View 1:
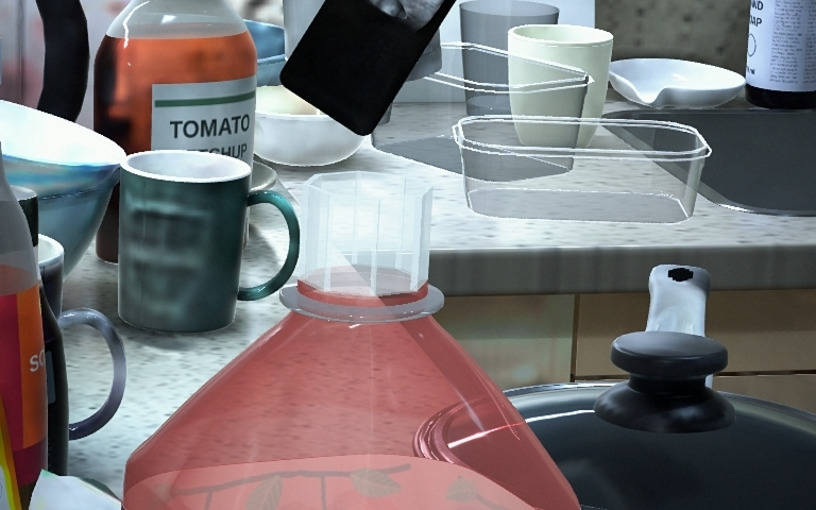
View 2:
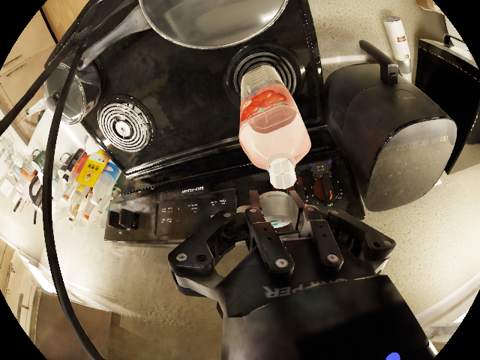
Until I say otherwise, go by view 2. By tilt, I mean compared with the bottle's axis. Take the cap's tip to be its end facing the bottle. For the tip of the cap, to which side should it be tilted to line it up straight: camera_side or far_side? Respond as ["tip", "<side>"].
["tip", "far_side"]

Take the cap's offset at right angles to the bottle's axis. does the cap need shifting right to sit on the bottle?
yes

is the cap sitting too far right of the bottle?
no

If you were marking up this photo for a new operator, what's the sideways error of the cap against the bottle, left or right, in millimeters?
Left, 12.2 mm
